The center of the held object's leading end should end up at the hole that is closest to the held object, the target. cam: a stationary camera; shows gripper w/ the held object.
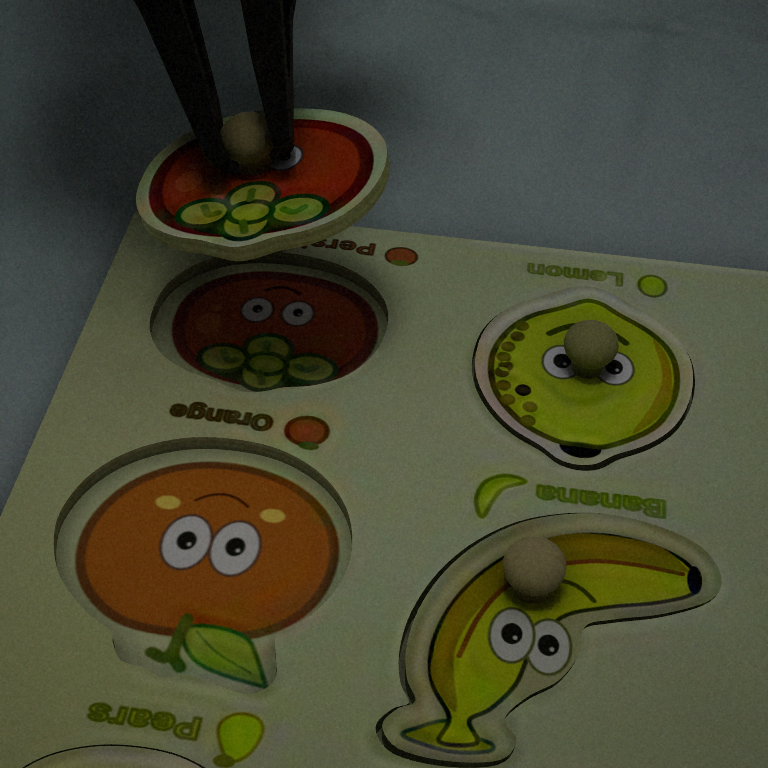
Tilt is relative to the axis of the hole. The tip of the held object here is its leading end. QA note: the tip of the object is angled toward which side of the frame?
Right
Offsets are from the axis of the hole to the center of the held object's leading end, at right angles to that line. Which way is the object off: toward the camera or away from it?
Toward the camera, 2.1 mm.
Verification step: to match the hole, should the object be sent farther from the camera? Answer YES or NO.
YES
